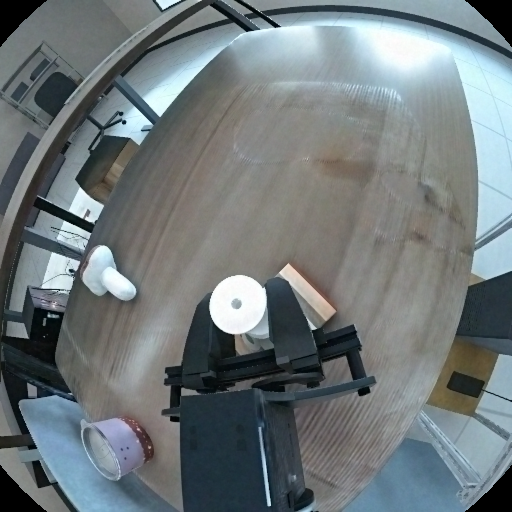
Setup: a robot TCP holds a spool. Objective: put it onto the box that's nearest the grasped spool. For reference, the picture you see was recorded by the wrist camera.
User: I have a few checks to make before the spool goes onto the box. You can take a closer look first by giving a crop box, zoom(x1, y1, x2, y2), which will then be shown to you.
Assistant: zoom(130, 220, 370, 460)
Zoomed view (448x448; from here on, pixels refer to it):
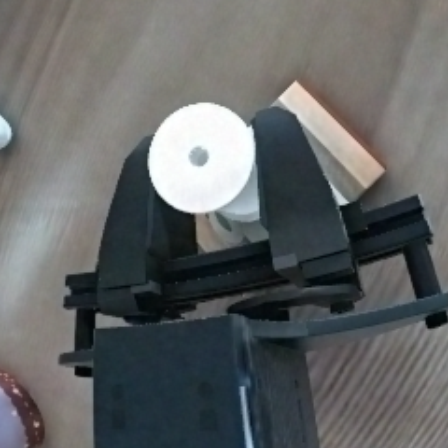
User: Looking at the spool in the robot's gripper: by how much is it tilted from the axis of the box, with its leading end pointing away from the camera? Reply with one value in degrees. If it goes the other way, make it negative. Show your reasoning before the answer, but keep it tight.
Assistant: Leading end at [246, 181]
30 mm back along its center line: [220, 168]
If it were straight, that would be at [215, 179]
The difference has a component of 4.6 px towards the camera
At about 3.06 px/mm, that's 4.6 / 3.06 = 1.5 mm
Its rear end leans asin(1.5 / 30) = 3° that way, so its leading end points away from the camera
Answer: 3
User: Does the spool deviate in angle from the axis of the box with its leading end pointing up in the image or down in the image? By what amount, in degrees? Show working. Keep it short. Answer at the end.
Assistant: Leading end at [246, 181]
30 mm back along its center line: [220, 168]
If it were straight, that would be at [215, 179]
The difference has a component of 11.2 px up in the image
At about 3.26 px/mm, that's 11.2 / 3.26 = 3.4 mm
Its rear end leans asin(3.4 / 30) = 7° that way, so its leading end points down in the image
Answer: down, 7 degrees
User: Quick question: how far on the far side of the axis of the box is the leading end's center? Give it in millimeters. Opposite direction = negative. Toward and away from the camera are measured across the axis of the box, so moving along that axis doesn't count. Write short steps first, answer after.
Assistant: Leading end at [246, 181], box at [271, 190]
Gap along the axis ≈ 3.8 mm
Pushed straight on, it lands at [249, 181]
Its miss has a component of 22.2 px away from the camera
Scale that way ≈ 2.57 px/mm
Offset = 22.2 / 2.57 = 8.6 mm
Answer: 8.6
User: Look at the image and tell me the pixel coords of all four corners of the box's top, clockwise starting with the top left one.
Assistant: [166, 204], [298, 76], [389, 166], [242, 298]
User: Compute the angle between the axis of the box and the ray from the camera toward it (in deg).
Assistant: 15 degrees
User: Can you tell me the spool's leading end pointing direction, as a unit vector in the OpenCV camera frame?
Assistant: [0.28, 0.38, 0.88]
